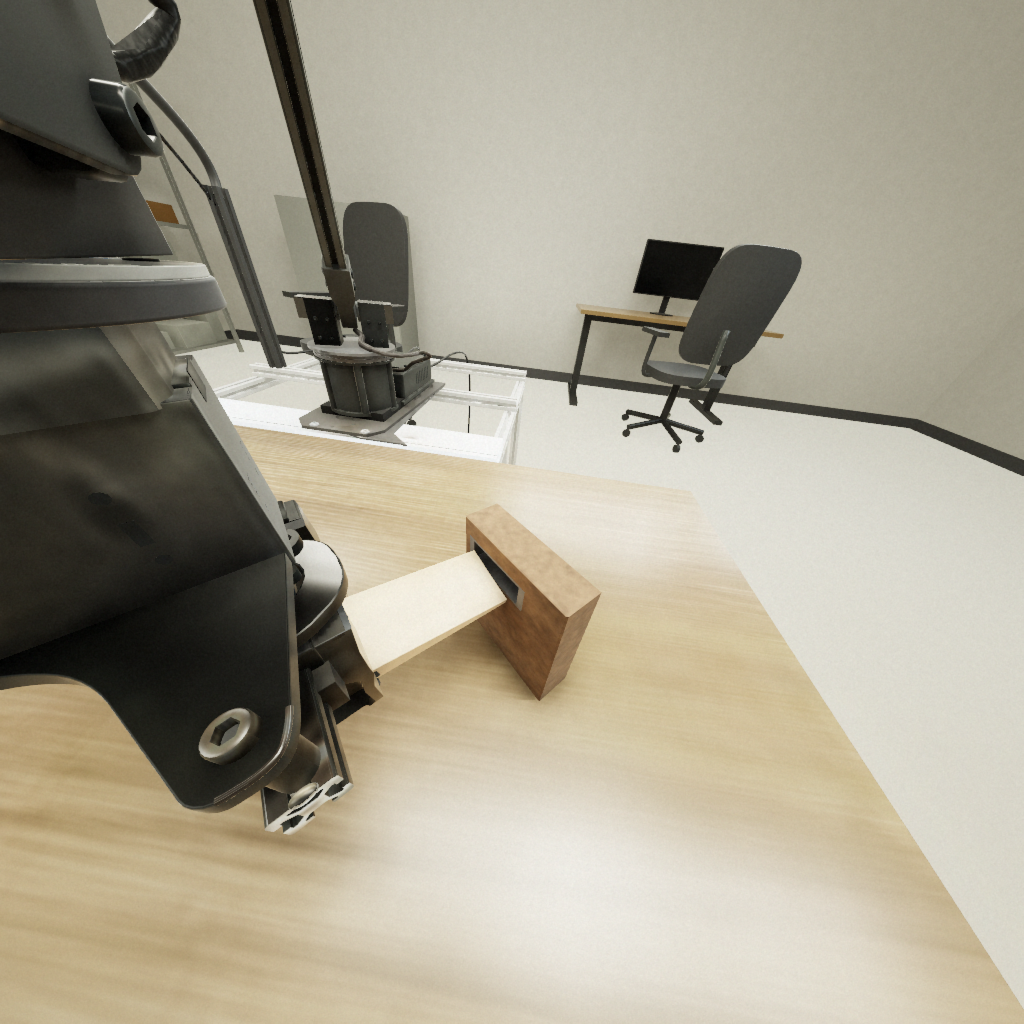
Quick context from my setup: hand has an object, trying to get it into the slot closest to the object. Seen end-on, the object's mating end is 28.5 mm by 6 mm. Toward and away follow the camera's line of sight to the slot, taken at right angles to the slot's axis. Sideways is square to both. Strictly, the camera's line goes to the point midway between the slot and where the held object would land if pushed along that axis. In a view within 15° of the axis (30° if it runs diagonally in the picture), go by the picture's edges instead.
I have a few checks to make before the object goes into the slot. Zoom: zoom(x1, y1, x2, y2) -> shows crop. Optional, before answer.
zoom(350, 510, 570, 730)
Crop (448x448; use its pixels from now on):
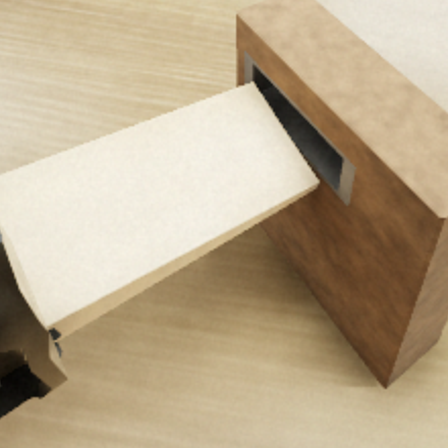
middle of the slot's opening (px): [293, 124]
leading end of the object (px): [285, 132]
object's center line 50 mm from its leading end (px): [64, 238]
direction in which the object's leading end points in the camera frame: [0.78, -0.28, 0.56]
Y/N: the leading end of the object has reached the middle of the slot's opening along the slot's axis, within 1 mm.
yes
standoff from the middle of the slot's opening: 1 mm
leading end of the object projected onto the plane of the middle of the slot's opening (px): [287, 131]
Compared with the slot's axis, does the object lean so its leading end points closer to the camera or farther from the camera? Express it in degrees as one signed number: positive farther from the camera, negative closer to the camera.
+2
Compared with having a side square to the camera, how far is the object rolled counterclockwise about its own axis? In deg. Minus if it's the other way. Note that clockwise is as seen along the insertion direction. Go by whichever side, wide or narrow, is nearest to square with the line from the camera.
+19
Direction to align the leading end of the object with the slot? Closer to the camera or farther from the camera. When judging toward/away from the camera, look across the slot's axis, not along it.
closer
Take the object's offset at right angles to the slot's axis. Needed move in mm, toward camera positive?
5 mm
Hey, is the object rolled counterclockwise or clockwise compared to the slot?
clockwise
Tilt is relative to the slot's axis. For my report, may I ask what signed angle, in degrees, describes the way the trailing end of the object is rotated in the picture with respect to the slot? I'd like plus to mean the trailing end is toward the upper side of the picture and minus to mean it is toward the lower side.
+2°
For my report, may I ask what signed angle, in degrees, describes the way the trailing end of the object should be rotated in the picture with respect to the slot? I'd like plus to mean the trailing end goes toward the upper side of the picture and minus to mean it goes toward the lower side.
-2°
